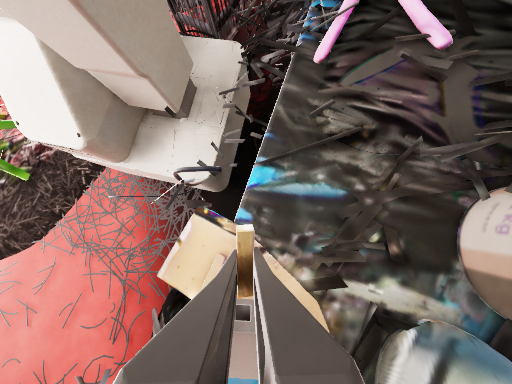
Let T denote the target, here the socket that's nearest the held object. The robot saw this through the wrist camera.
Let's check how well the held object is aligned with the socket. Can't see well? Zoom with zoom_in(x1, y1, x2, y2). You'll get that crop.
zoom_in(200, 240, 310, 350)
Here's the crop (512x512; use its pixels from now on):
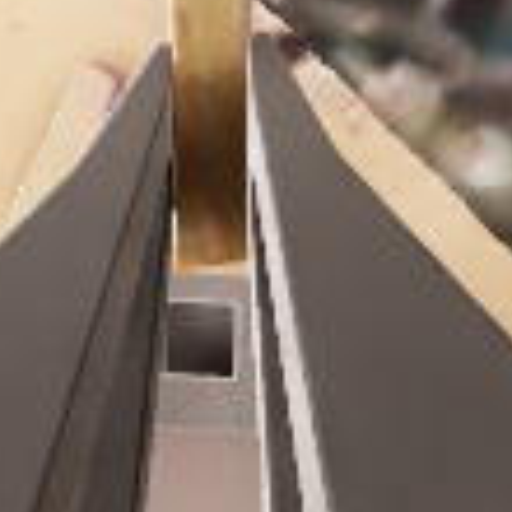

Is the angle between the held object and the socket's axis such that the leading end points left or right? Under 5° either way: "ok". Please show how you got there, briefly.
Leading end at [210, 239]
30 mm back along its center line: [210, 60]
If it were straight, that would be at [213, 75]
The difference has a component of 3.4 px left
At about 7.06 px/mm, that's 3.4 / 7.06 = 0.5 mm
Its tail end leans asin(0.5 / 30) = 1° that way, so its leading end points right
Answer: ok

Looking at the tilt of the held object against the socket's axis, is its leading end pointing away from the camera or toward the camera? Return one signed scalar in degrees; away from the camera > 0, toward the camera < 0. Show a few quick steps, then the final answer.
If it were straight, the held object would be seen about 41° from end-on
It's seen about 47° from end-on
Its tail end leans 47 - 41 = 6° away from the camera, so its leading end points toward the camera
Answer: -6

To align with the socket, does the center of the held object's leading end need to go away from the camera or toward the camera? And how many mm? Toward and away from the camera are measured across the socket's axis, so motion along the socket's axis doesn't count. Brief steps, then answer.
Leading end at [210, 239], socket at [197, 337]
Gap along the axis ≈ 16.4 mm
Pushed straight in, it lands at [209, 319]
Its miss has a component of 17.7 px away from the camera
Scale that way ≈ 6.45 px/mm
Offset = 17.7 / 6.45 = 2.7 mm
Answer: Toward, 2.7 mm

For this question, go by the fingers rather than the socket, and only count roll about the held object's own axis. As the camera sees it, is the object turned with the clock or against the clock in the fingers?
against

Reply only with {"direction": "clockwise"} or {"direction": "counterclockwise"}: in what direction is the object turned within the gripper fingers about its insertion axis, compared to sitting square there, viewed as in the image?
{"direction": "counterclockwise"}

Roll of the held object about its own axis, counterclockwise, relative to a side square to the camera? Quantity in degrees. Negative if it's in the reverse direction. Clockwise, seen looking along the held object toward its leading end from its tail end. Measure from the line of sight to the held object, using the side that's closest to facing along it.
5

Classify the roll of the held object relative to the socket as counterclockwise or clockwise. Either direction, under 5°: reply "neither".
Counterclockwise

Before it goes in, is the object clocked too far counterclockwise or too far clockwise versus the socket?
counterclockwise

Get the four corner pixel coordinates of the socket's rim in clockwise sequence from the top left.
[164, 301], [237, 304], [233, 377], [152, 372]

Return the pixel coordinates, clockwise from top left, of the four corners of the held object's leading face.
[173, 218], [242, 211], [251, 263], [175, 271]

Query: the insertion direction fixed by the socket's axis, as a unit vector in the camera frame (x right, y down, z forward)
[-0.03, 0.95, 0.30]

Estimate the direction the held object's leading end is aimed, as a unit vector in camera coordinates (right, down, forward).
[-0.01, 0.98, 0.19]
